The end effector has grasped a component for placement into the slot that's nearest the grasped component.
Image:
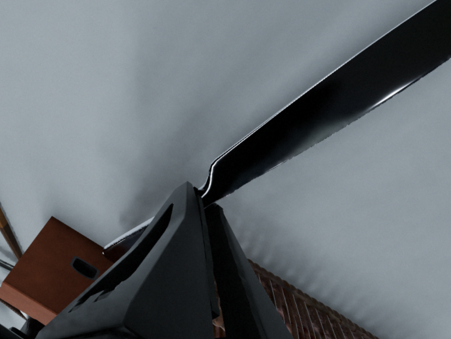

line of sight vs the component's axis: 30 deg
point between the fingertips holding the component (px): (196, 199)
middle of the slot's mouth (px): (84, 268)
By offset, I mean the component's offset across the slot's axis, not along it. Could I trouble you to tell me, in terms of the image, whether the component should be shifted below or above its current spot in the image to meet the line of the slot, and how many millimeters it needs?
Above, 2 mm
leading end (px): (108, 258)
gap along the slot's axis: 30 mm
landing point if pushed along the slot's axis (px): (94, 273)
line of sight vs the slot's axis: 26 deg
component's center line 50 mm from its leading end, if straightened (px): (139, 225)
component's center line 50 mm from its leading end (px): (145, 234)
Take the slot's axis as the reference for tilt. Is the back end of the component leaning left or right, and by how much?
Right, 5°
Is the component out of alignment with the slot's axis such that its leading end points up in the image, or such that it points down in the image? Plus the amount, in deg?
up, 5 deg
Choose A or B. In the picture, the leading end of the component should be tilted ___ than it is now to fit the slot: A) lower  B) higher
A
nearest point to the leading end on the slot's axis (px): (97, 253)
